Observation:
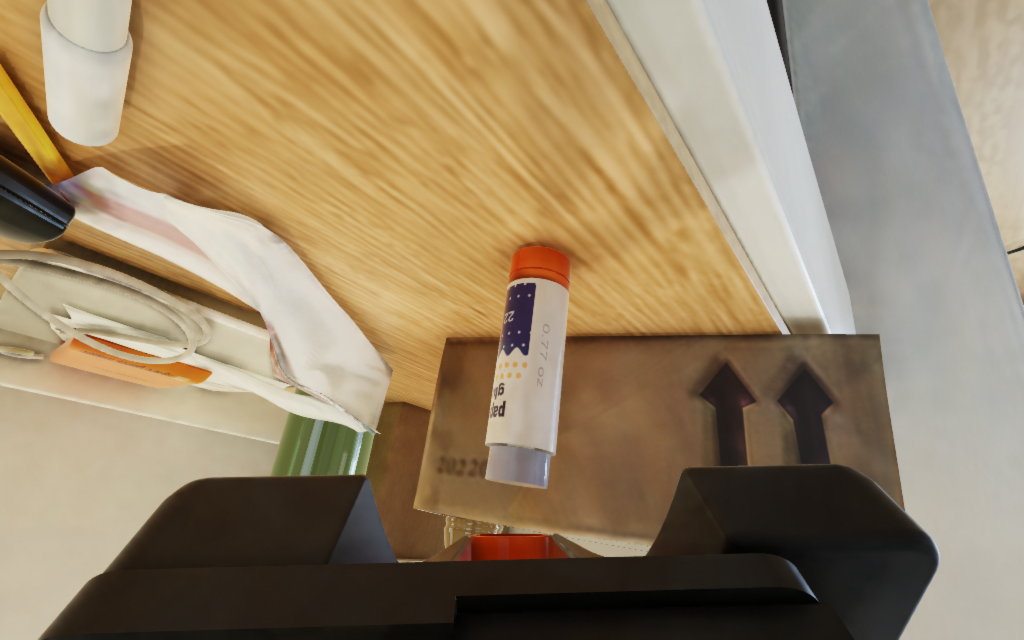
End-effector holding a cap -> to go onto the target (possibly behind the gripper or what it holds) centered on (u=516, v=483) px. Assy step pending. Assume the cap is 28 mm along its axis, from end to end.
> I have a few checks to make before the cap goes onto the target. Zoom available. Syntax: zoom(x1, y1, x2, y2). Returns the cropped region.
zoom(440, 450, 580, 590)
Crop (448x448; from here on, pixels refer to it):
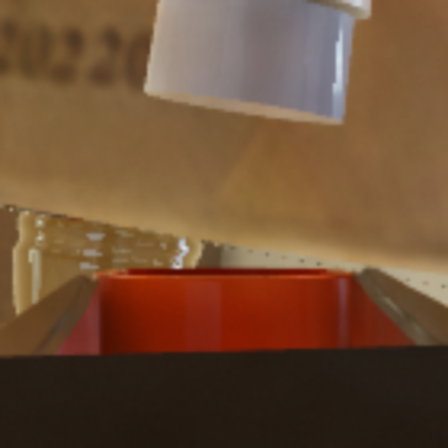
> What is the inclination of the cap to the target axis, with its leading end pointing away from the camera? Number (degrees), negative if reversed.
0
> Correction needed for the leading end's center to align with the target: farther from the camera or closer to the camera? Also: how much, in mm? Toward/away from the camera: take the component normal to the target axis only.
Can't tell exactly from this view: somewhere between 9 mm closer and 15 mm farther. A closer look or another angle would help.
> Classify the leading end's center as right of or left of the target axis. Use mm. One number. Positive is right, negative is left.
0
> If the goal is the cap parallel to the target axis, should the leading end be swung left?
No
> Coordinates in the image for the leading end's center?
[225, 271]
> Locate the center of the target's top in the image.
[243, 107]
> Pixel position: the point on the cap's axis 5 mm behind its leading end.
[225, 326]
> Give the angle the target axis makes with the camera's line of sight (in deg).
87°
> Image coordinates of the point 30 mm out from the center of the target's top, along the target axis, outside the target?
[202, 417]
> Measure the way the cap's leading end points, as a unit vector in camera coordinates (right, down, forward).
[0.00, -0.92, 0.38]
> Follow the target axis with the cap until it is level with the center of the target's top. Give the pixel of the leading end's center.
[247, 105]
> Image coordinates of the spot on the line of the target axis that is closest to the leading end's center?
[221, 269]
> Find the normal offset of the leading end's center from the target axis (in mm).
5 mm
